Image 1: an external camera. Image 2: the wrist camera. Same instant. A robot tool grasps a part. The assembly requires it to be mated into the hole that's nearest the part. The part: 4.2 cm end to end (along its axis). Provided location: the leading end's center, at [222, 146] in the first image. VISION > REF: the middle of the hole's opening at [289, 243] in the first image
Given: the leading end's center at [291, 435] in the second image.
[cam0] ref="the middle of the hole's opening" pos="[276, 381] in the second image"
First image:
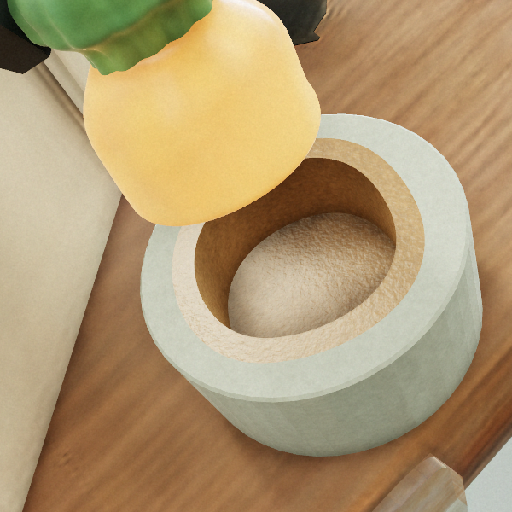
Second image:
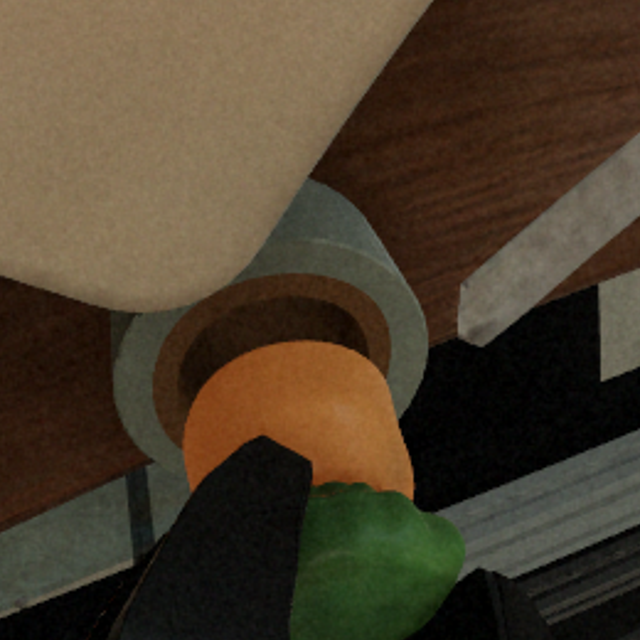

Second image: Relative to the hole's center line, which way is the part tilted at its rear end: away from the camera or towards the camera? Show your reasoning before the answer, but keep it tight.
If it were straight, the part would be seen about 46° from end-on
It's seen about 37° from end-on
Its rear end leans 46 - 37 = 9° towards the camera, so its leading end points away from the camera
Answer: Towards
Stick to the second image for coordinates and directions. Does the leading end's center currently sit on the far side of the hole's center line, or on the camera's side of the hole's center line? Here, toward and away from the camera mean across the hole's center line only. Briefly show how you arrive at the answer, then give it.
The second image: leading end at [291, 435], hole at [276, 381]
The first image: leading end at [222, 146], hole at [289, 243]
Let g be the gap along the axis, d the offset away from the second image's camera, and s the offset to the right in the second image
s ≈ -0.4 mm
In the second image it looks 9.9 mm out along the axis: 0.66 g + 0.75 d = 9.9
In the first image it looks 20.8 mm out along the axis: 0.62 g - 0.75 d + 0.22 s = 20.8
Solving: g = 24.1 mm, d = -8.0 mm
Answer: Camera's side
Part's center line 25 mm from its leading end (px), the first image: [151, 25]
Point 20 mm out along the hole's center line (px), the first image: [256, 179]
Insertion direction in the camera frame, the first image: [0.38, 0.46, 0.80]
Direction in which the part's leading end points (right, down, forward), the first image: [0.45, 0.56, 0.69]
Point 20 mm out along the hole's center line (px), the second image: [297, 448]
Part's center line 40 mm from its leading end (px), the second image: [348, 604]
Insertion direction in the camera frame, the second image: [-0.25, -0.73, 0.63]
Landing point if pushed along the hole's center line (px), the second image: [265, 353]
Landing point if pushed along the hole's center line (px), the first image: [265, 223]
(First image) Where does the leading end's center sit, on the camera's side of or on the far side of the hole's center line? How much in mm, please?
Far side, 7.5 mm
